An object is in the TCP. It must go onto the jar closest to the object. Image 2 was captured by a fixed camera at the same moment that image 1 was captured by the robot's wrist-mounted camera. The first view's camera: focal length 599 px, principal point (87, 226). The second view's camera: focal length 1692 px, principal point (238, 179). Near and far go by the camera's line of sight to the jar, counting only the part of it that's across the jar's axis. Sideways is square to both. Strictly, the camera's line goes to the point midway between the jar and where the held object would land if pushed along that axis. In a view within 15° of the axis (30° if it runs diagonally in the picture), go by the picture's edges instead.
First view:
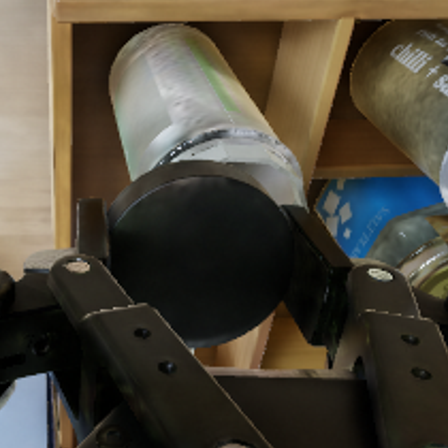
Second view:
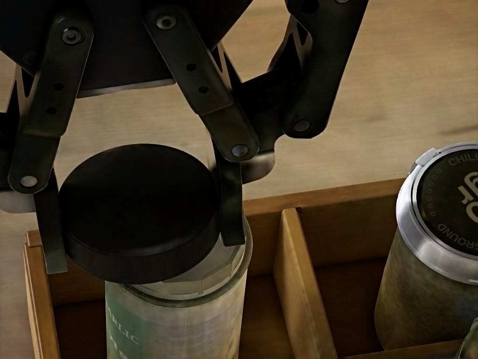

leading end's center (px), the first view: (189, 247)
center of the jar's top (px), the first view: (229, 225)
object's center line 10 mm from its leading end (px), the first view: (197, 264)
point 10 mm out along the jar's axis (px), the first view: (239, 247)
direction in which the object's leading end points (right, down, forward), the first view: [-0.03, -0.41, 0.91]
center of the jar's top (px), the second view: (177, 223)
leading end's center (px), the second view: (140, 225)
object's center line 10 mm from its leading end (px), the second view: (138, 202)
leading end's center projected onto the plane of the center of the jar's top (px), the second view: (140, 236)
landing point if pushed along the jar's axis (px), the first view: (185, 234)
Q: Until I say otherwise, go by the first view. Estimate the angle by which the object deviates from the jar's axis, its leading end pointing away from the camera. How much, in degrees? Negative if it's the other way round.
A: 12
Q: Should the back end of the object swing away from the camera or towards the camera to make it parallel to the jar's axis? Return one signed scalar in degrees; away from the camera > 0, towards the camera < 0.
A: 12
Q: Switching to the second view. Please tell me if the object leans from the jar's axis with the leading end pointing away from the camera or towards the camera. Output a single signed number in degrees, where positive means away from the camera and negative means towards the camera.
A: -11
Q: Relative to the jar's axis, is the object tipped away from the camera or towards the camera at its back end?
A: away
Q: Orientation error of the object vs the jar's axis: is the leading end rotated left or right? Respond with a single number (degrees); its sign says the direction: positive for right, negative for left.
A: 5
